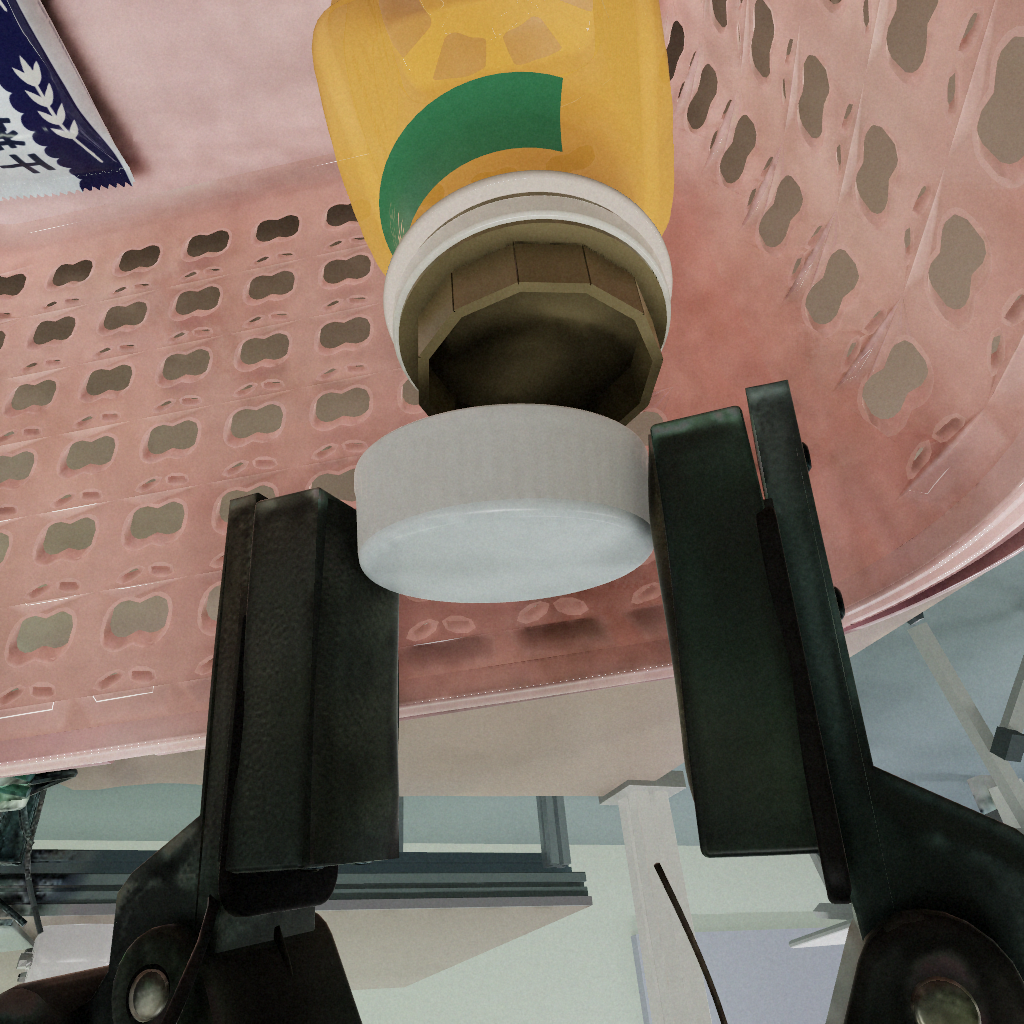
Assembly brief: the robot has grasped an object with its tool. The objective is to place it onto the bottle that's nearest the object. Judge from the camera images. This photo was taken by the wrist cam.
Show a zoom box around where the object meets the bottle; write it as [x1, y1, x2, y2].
[160, 80, 730, 650]
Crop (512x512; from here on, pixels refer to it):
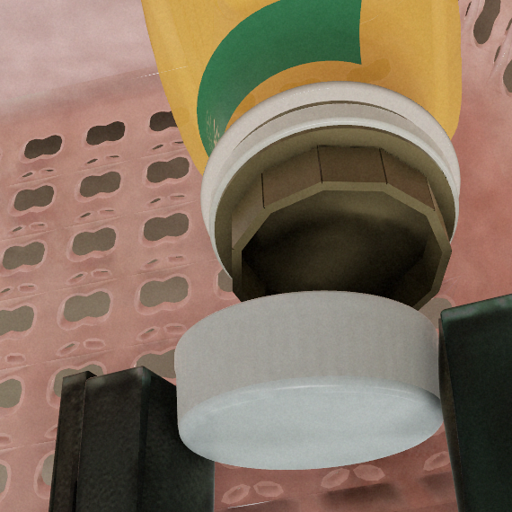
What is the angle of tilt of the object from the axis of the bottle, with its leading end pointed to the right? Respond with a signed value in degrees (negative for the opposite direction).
1.5
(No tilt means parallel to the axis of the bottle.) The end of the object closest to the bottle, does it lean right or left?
It leans right.
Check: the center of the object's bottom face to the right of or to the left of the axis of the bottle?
Left
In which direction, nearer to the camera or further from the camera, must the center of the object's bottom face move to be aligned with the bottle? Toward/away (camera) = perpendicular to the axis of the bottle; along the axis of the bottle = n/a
Nearer
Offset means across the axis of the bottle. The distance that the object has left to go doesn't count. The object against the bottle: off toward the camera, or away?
away
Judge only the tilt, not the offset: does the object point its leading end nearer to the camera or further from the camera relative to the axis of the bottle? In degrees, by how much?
Nearer, 14.4°
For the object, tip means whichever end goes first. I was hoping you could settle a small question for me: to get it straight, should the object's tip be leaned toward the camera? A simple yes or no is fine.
No
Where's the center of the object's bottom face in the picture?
(307, 354)
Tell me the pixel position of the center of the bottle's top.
(340, 271)
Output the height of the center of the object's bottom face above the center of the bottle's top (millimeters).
10.1 mm
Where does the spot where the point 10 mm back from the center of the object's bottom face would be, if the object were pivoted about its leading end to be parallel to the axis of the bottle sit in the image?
(312, 409)
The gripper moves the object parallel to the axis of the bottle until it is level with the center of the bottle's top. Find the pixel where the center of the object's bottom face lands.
(302, 305)
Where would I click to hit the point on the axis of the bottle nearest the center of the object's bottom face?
(347, 321)
